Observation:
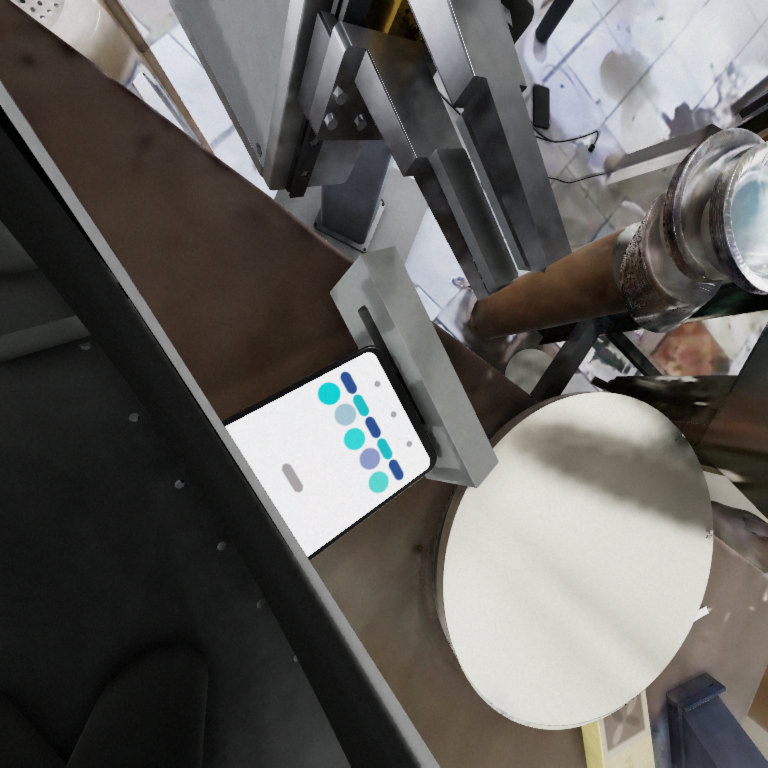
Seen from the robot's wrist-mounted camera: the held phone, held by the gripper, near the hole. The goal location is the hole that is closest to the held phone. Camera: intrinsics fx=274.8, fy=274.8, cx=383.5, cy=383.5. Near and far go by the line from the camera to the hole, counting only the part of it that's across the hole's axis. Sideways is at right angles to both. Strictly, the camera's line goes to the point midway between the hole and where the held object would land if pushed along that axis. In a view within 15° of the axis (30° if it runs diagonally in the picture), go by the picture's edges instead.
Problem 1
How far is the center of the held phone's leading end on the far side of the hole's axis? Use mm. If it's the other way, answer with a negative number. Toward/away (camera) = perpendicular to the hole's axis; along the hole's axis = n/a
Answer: -1
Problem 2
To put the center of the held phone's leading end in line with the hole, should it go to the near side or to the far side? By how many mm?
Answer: 1 mm to the far side
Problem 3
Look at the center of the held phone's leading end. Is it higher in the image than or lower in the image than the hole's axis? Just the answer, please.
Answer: lower
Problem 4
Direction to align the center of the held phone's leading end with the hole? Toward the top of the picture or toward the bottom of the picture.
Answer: up
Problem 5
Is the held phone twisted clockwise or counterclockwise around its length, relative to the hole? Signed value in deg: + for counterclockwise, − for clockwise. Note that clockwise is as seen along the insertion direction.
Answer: -1
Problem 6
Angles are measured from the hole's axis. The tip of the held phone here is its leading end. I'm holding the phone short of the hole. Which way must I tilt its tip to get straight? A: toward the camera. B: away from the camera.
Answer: B
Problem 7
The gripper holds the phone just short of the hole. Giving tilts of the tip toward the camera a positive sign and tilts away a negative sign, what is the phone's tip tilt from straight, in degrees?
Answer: +15°
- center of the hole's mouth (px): x=393, y=370
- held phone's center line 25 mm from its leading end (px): x=371, y=426
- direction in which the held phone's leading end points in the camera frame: [0.82, -0.48, 0.30]
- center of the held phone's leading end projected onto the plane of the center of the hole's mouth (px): x=413, y=399
